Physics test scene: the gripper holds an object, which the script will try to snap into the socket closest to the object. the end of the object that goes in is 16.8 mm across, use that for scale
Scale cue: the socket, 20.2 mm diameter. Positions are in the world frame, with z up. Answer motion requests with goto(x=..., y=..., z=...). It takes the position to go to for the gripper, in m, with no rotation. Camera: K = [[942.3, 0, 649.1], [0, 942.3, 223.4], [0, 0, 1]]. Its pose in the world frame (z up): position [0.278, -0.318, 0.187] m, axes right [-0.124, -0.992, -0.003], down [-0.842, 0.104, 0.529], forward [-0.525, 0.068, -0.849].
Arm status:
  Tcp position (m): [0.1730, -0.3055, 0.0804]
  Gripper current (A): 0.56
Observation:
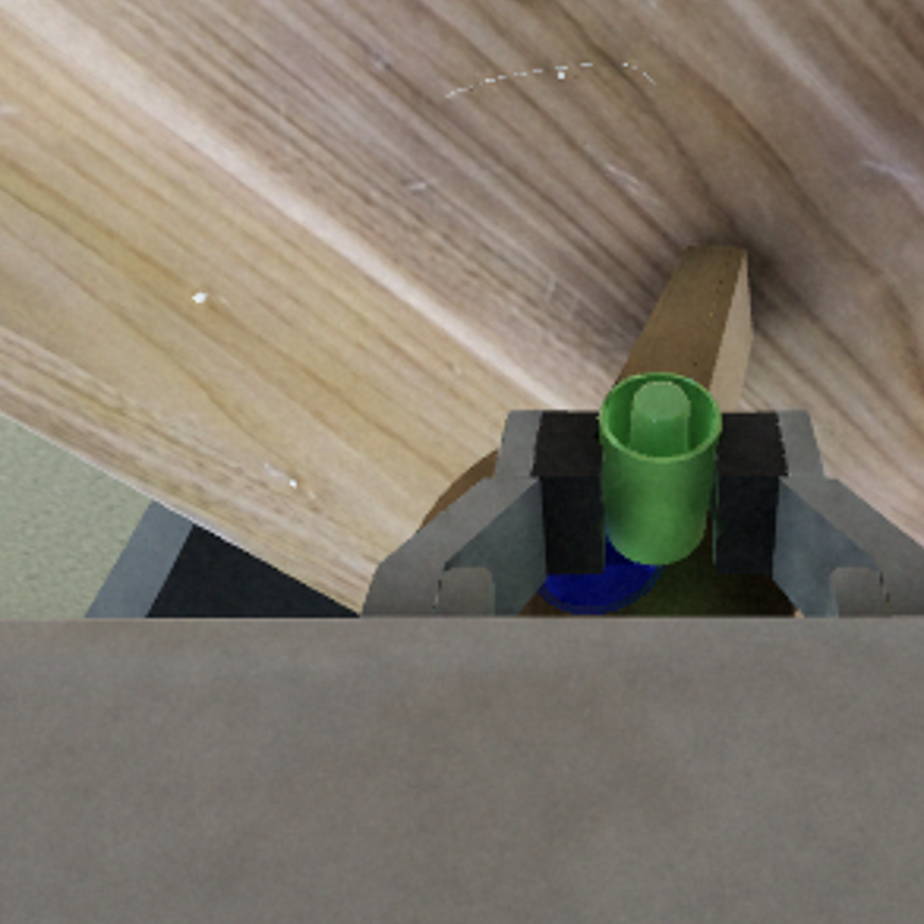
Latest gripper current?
0.56 A

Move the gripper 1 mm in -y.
goto(x=0.1730, y=-0.3065, z=0.0804)

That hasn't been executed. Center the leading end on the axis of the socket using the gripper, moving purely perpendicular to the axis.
goto(x=0.1730, y=-0.2957, z=0.0799)
